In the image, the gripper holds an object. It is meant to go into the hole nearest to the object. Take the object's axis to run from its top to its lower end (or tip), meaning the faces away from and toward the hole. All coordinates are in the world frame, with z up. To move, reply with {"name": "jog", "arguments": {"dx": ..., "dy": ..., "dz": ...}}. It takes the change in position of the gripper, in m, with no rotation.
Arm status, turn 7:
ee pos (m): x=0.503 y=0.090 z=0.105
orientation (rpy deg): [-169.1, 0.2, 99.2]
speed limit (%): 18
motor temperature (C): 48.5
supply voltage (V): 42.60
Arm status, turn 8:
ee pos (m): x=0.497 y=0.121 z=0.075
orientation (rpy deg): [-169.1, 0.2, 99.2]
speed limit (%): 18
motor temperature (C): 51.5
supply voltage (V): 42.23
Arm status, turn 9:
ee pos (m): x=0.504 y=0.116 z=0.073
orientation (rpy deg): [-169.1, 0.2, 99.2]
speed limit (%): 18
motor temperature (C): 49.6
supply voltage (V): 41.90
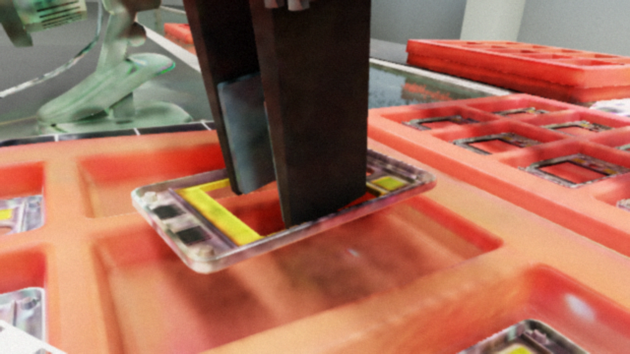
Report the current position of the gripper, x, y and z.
x=0.504 y=0.116 z=0.073
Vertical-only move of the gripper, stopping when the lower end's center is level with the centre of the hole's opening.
{"name": "jog", "arguments": {"dx": 0.000, "dy": 0.000, "dz": -0.015}}
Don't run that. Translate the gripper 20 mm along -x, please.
{"name": "jog", "arguments": {"dx": -0.020, "dy": 0.000, "dz": 0.000}}
